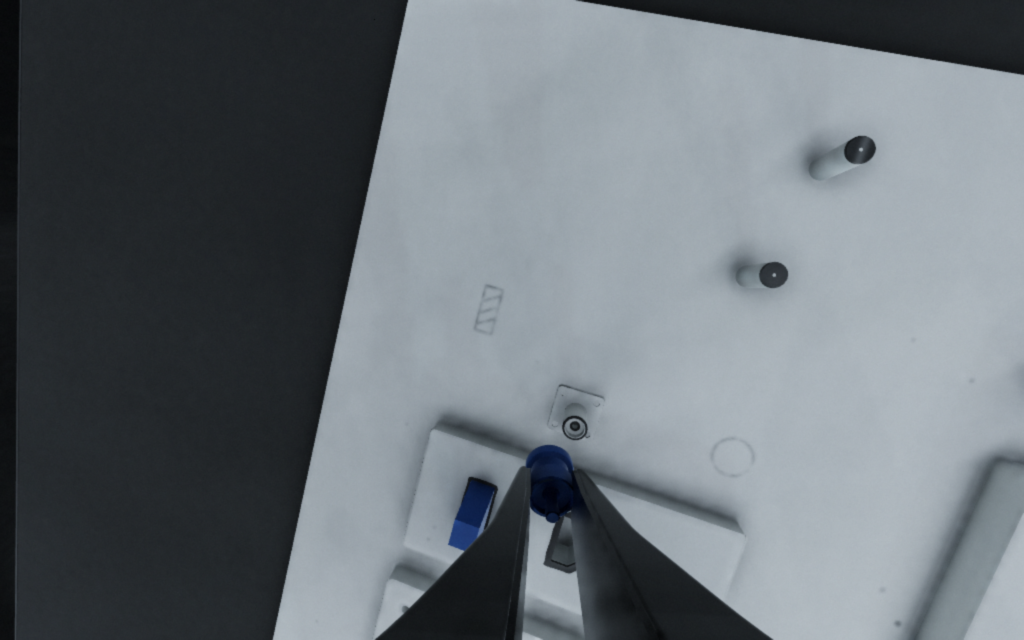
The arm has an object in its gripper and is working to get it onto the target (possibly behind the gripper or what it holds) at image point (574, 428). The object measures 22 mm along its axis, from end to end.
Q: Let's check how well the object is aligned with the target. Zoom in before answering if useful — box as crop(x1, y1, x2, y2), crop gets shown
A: crop(480, 400, 630, 550)
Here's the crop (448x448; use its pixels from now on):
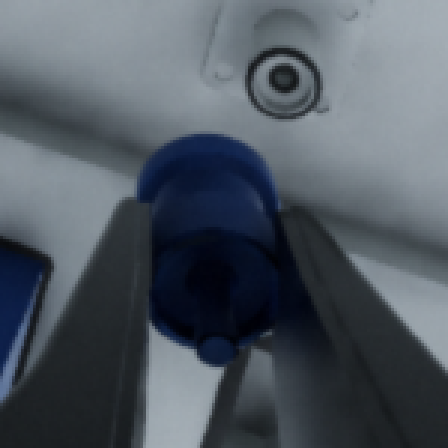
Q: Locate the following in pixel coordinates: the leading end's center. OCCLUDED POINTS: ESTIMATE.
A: [206, 193]
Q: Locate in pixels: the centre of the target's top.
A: [283, 85]
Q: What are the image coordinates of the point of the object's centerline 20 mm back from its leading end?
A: [216, 335]
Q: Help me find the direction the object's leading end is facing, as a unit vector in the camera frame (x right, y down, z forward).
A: [0.05, -0.26, 0.97]
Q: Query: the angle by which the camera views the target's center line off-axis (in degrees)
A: 20 deg
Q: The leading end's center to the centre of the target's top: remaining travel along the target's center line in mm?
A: 14.4 mm
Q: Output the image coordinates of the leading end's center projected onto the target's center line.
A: [280, 136]
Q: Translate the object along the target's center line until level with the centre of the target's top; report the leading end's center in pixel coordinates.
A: [216, 137]
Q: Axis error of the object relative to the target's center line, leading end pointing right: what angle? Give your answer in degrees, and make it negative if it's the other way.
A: -8
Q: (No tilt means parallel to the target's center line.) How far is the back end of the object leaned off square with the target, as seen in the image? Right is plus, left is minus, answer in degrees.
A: 8°
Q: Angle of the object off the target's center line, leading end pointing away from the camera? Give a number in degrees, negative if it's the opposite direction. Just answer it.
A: -9
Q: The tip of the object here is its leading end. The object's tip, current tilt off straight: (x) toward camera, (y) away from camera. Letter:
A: x
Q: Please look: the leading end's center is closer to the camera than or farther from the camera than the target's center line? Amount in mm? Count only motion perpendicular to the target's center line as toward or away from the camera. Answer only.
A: farther, 7.2 mm
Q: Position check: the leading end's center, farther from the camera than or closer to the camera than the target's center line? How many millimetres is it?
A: farther, 7.2 mm
